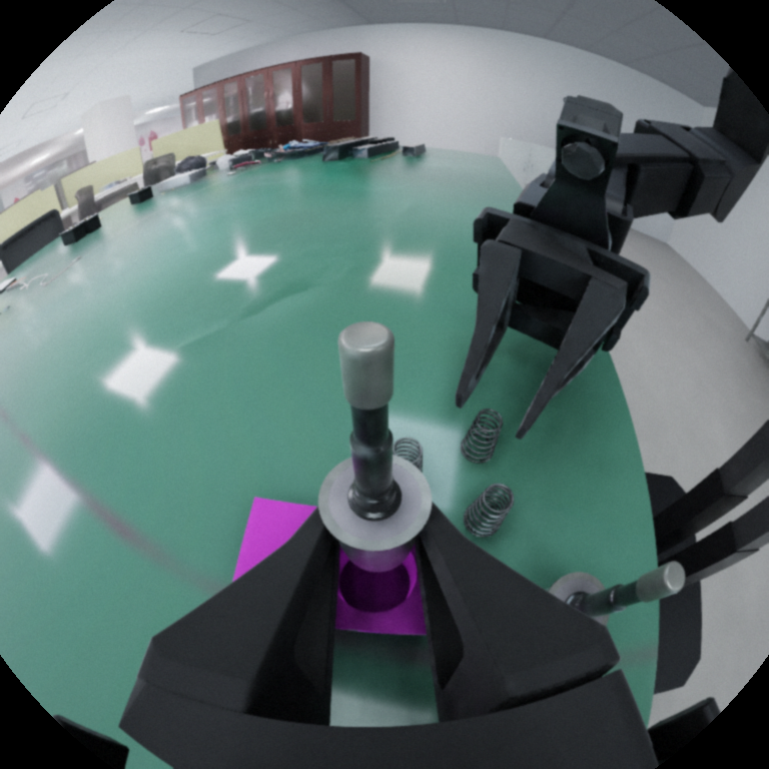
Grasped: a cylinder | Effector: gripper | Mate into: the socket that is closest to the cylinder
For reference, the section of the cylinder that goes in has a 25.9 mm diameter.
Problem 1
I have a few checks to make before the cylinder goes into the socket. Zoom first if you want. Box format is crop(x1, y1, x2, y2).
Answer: crop(180, 350, 520, 690)
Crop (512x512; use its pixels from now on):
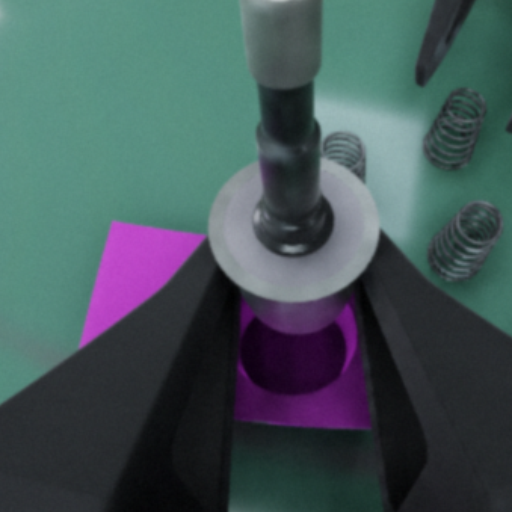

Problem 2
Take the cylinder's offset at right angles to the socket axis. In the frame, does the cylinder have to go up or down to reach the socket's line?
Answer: It has to go down in the frame.

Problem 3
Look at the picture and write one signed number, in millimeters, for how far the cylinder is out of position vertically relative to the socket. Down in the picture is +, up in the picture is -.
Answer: -11 mm

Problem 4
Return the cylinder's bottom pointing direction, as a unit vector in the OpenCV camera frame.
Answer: [0.01, 0.75, 0.67]

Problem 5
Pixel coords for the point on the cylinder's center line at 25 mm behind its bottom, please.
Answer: (294, 240)

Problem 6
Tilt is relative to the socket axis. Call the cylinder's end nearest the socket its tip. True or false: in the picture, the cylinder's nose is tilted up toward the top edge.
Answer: False

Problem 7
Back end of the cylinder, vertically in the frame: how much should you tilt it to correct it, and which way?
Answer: 5°, down

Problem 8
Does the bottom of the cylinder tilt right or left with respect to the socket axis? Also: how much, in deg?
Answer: 1° right

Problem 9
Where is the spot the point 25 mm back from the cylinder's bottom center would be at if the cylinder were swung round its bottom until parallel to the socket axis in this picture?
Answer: (297, 250)

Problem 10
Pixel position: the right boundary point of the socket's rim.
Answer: (357, 332)

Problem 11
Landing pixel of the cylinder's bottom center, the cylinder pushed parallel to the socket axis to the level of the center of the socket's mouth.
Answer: (297, 288)

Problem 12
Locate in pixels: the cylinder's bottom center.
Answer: (297, 286)

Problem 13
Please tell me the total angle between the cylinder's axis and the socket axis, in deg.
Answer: 5
